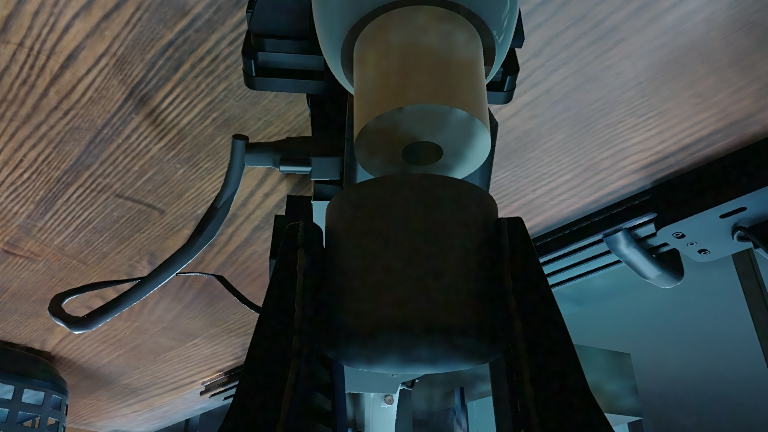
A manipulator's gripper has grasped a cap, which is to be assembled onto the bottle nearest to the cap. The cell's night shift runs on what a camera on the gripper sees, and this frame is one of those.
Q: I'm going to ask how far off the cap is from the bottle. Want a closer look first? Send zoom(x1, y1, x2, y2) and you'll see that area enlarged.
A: zoom(240, 30, 620, 410)
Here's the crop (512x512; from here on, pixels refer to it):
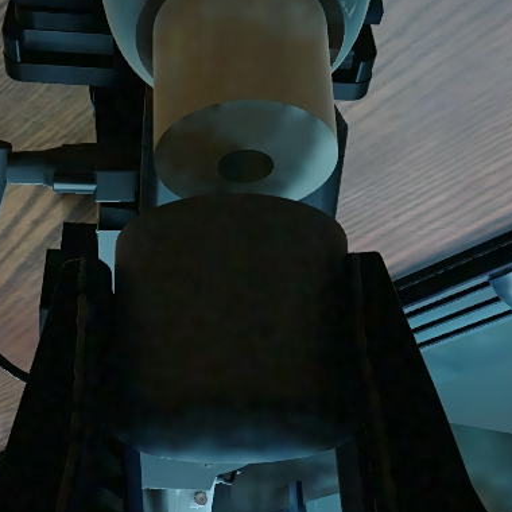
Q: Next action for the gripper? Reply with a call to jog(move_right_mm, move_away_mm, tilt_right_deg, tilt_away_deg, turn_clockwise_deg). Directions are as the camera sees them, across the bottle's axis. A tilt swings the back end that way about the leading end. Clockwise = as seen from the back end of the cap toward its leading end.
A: jog(2.5, -4.4, 1, -4, 0)
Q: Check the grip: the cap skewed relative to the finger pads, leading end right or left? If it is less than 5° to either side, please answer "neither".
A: neither
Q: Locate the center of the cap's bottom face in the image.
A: [230, 251]
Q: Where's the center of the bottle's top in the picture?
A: [245, 166]
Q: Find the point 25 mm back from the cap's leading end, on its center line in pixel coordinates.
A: [235, 428]
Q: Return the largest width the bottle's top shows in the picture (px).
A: 184 px
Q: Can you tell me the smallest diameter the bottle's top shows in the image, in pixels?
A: 110 px
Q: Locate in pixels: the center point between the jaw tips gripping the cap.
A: [230, 276]
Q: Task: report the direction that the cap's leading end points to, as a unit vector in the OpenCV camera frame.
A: [0.00, -0.90, 0.44]
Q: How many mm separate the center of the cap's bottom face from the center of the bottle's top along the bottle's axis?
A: 11.2 mm
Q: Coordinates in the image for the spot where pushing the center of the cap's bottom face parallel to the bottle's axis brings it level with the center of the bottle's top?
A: [228, 185]
